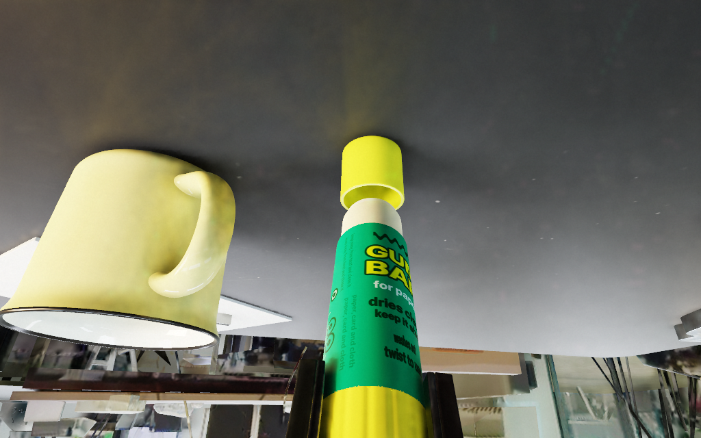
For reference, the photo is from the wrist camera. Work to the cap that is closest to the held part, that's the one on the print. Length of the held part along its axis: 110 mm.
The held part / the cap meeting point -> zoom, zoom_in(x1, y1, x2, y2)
zoom_in(200, 60, 540, 400)
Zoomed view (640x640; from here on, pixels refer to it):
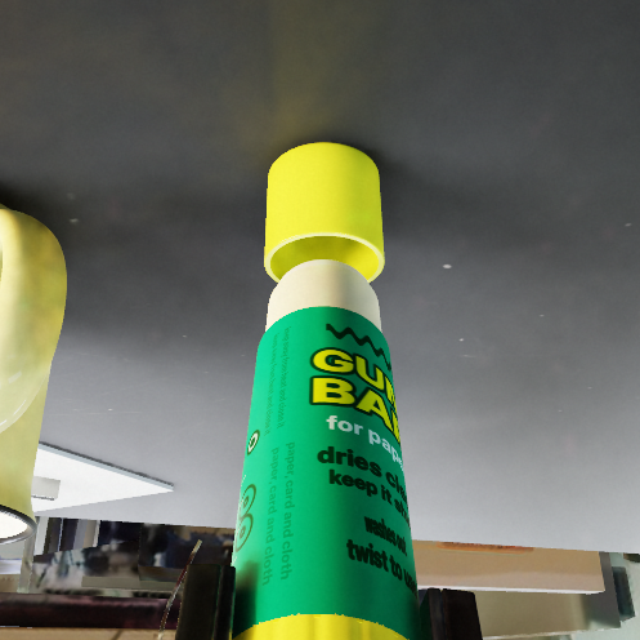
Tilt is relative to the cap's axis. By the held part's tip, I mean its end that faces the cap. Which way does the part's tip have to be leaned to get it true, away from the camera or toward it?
Toward
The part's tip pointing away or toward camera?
away
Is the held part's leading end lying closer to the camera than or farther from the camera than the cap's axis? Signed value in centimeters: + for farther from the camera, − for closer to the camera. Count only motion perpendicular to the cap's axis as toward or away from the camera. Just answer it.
0.05
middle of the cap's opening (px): (324, 265)
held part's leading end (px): (323, 300)
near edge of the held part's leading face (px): (323, 257)
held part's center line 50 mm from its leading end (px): (323, 447)
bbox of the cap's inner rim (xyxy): [270, 235, 378, 291]
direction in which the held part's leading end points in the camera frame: [0.05, -0.57, 0.82]
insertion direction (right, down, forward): [0.02, -0.88, 0.47]
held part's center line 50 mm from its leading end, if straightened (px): (324, 503)
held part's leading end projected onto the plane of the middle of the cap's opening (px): (323, 266)
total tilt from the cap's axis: 27 degrees
